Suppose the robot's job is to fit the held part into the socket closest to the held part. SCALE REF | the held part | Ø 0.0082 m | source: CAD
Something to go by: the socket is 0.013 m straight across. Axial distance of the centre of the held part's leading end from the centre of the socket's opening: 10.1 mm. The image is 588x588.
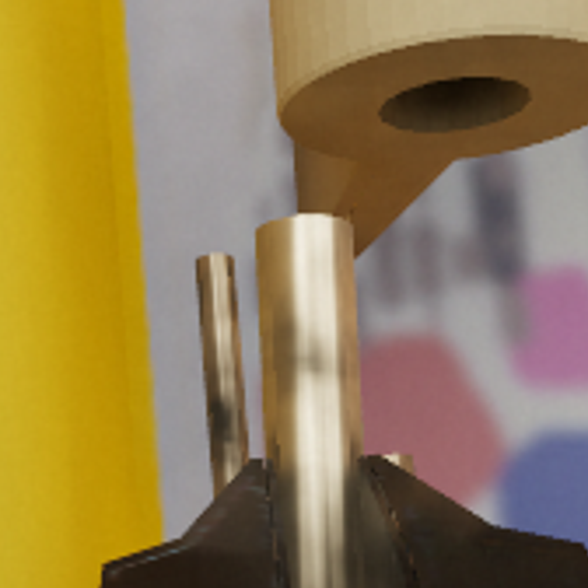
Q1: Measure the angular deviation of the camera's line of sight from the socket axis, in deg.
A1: 70.6

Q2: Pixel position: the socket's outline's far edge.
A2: [452, 131]

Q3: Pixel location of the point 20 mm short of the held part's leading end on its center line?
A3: [314, 460]

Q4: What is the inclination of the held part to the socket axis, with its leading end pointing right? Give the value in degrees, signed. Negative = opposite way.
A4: +1.2

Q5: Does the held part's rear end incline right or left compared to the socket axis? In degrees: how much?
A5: 1.2° left

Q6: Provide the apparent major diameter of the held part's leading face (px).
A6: 98

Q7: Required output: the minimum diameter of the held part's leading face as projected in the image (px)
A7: 28

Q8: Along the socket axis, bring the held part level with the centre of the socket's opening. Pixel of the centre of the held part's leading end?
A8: [295, 114]

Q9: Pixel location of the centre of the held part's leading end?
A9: [303, 229]

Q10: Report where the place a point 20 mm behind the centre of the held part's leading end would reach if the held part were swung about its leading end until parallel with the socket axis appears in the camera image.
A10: [319, 460]

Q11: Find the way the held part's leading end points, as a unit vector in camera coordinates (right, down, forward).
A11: [-0.04, -1.00, 0.08]

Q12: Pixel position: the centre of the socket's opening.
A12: [454, 106]

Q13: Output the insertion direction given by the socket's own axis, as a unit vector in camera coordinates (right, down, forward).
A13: [-0.06, -1.00, 0.07]

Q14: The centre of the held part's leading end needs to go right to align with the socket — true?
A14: yes

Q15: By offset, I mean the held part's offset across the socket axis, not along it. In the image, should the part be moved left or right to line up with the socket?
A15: Right
